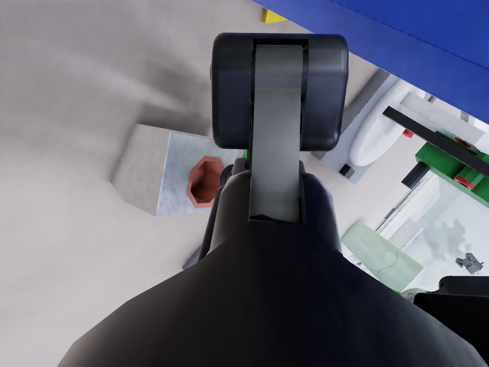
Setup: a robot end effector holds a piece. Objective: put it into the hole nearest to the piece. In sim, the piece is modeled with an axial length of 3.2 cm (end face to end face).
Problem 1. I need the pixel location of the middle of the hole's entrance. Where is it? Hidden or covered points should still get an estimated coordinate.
(207, 182)
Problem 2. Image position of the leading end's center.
(227, 177)
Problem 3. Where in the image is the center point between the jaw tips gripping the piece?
(265, 185)
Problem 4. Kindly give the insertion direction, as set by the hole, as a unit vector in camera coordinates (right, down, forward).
[-0.78, -0.24, 0.58]
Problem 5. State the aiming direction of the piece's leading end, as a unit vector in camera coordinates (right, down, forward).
[-0.73, -0.23, 0.64]
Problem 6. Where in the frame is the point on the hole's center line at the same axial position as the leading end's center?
(221, 186)
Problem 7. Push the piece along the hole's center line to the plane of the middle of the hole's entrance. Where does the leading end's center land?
(214, 173)
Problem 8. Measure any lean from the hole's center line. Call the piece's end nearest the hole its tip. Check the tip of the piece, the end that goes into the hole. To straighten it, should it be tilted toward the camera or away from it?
Toward the camera
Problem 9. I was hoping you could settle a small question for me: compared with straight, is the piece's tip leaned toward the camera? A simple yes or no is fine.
No
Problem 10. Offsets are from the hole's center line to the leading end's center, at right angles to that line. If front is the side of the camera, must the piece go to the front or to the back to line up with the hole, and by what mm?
To the front, 3 mm.
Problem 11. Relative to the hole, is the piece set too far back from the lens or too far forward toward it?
Too far back from the lens, 3 mm.
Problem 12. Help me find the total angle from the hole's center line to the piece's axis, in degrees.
4°
